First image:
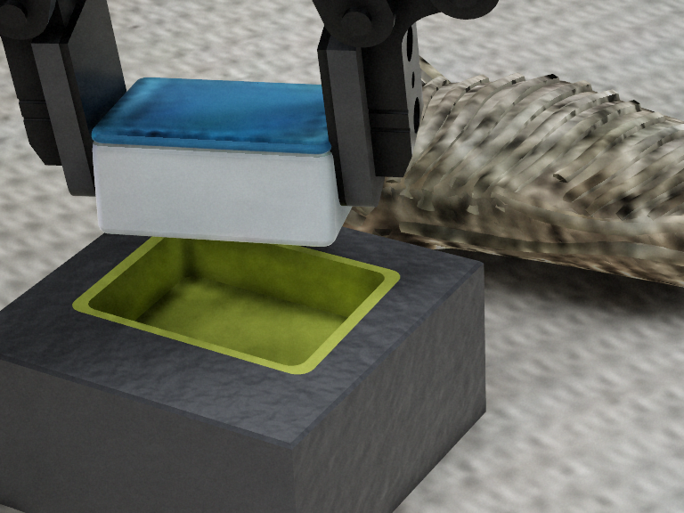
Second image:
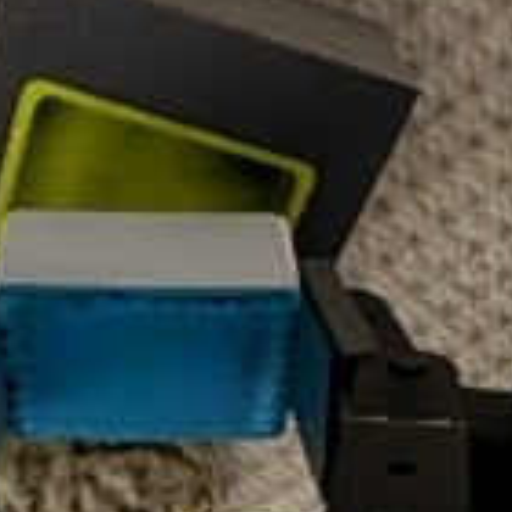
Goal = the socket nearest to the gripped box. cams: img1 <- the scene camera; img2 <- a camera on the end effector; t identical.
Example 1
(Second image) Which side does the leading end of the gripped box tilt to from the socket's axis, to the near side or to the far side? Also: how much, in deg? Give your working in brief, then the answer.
Leading end at [145, 286]
10 mm back along its center line: [146, 329]
If it were straight, that would be at [145, 323]
The difference has a component of 6.7 px to the far side
At about 5.12 px/mm, that's 6.7 / 5.12 = 1.3 mm
Its back end leans asin(1.3 / 10) = 7° that way, so its leading end points to the near side
=> 7° to the near side
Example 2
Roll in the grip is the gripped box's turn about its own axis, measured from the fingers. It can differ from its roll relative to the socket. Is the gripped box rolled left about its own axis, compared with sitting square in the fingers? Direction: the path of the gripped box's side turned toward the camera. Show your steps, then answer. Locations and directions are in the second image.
Across its leading end, its midline runs from [7, 283] to [281, 286]
Square in the fingers, that would run from [8, 288] to [281, 282]
So it's rolled about 2° right
=> no
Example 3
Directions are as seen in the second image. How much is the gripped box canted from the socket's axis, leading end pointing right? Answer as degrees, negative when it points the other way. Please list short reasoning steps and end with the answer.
Leading end at [145, 286]
10 mm back along its center line: [146, 329]
If it were straight, that would be at [145, 323]
The difference has a component of 1.0 px right
At about 6.47 px/mm, that's 1.0 / 6.47 = 0.2 mm
Its back end leans asin(0.2 / 10) = 1° that way, so its leading end points left
=> -1
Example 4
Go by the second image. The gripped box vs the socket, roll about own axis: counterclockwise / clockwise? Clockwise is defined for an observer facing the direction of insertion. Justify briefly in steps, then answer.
Across its leading end, its midline runs from [7, 283] to [281, 286]
Matched to the socket, that would run from [12, 252] to [270, 316]
So it's rolled about 17° counterclockwise
=> counterclockwise
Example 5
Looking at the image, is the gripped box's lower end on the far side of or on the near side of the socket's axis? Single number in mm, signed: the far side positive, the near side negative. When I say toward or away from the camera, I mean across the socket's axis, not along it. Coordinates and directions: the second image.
3.5
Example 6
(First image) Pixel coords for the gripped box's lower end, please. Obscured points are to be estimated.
[234, 209]
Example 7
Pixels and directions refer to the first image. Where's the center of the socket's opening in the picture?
[237, 290]
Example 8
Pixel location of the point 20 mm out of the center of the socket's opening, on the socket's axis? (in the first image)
[230, 196]
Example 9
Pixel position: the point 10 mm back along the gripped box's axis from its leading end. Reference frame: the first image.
[231, 158]
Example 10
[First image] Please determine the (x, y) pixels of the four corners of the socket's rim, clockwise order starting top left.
[77, 305], [185, 221], [395, 276], [296, 368]
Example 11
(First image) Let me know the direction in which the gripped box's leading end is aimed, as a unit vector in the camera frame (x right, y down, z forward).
[0.04, 0.92, 0.38]
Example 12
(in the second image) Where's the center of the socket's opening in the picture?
[142, 220]
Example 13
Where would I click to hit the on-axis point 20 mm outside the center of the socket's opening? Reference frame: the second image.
[143, 285]
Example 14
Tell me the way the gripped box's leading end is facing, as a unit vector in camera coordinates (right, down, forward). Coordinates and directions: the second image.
[-0.01, -0.49, 0.87]
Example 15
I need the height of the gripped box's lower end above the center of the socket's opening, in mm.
15.4
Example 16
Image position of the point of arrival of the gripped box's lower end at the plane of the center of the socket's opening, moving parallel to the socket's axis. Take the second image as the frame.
[144, 237]
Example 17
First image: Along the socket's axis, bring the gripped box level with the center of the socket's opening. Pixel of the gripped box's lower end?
[240, 281]
